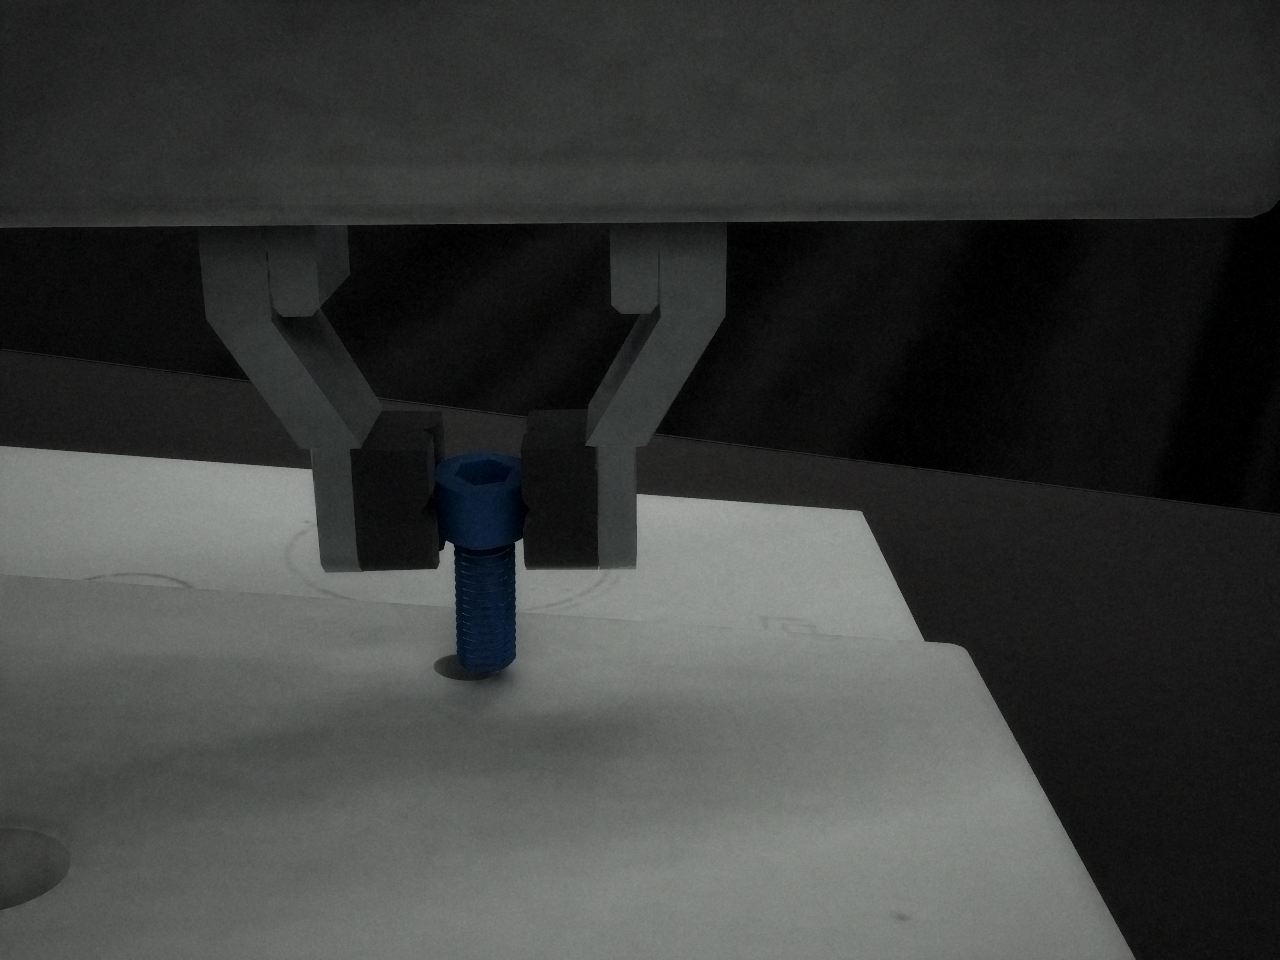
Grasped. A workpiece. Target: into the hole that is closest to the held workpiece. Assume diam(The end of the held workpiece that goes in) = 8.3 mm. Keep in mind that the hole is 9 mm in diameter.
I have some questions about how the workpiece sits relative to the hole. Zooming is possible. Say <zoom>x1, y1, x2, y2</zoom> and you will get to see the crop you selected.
<zoom>300, 450, 620, 770</zoom>
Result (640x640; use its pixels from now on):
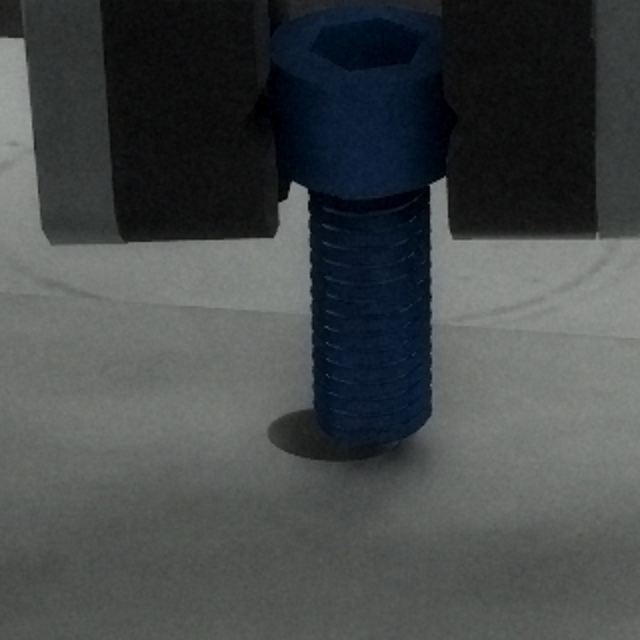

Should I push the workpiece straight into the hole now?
Not yet. Tilt the workpiece's back end 4° right and 9° away from the camera, pivoting on its lower end. Move the workpiece 3 mm left and 2 mm away from the camera. Then guide it straight in.

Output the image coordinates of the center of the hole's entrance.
(333, 432)

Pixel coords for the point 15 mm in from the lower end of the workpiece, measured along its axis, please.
(368, 223)

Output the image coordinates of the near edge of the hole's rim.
(331, 459)

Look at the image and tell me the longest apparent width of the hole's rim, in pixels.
129 px

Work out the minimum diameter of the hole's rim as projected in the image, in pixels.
52 px

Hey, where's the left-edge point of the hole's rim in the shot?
(268, 430)

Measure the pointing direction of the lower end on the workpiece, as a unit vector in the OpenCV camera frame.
[-0.02, 0.90, 0.44]

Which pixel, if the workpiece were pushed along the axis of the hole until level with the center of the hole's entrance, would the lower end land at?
(371, 444)

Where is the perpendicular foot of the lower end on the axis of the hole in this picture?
(334, 401)

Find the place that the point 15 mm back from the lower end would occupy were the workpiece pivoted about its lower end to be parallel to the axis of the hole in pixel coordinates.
(384, 208)
